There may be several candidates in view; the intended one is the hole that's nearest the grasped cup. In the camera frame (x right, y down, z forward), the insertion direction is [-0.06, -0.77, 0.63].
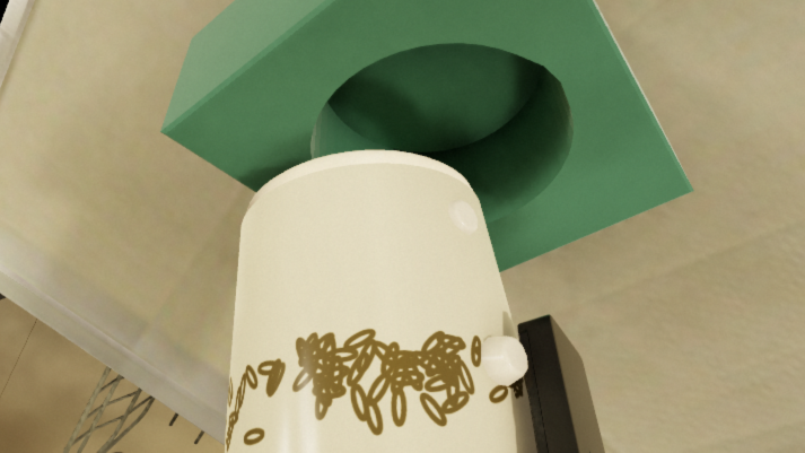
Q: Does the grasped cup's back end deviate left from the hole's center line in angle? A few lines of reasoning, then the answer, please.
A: Leading end at (362, 211)
50 mm back along its center line: (382, 406)
If it were straight, that would be at (363, 397)
The difference has a component of 16.1 px right
At about 4.65 px/mm, that's 16.1 / 4.65 = 3.5 mm
Its back end leans asin(3.5 / 50) = 4° that way, so its leading end points left
=> no
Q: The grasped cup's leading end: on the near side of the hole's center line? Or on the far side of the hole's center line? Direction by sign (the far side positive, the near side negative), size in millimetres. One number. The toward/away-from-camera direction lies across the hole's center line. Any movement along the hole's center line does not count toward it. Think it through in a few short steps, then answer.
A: Leading end at (362, 211), hole at (443, 154)
Gap along the axis ≈ 6.2 mm
Pushed straight in, it lands at (362, 193)
Its miss has a component of 33.8 px to the far side
Scale that way ≈ 2.57 px/mm
Offset = 33.8 / 2.57 = 13.2 mm
=> 13.2
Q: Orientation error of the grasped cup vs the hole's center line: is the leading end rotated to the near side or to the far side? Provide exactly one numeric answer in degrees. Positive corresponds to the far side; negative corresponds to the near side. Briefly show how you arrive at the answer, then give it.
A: If it were straight, the grasped cup would be seen about 51° from end-on
It's seen about 60° from end-on
Its back end leans 60 - 51 = 9° to the far side, so its leading end points to the near side
=> -9
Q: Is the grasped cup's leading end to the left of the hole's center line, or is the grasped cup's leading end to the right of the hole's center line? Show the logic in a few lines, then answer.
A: Leading end at (362, 211), hole at (443, 154)
Gap along the axis ≈ 6.2 mm
Pushed straight in, it lands at (362, 193)
Its miss has a component of 83.3 px left
Scale that way ≈ 3.78 px/mm
Offset = 83.3 / 3.78 = 22.0 mm
=> left
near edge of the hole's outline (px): (446, 40)
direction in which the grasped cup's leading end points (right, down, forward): [-0.13, -0.86, 0.49]
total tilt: 10°
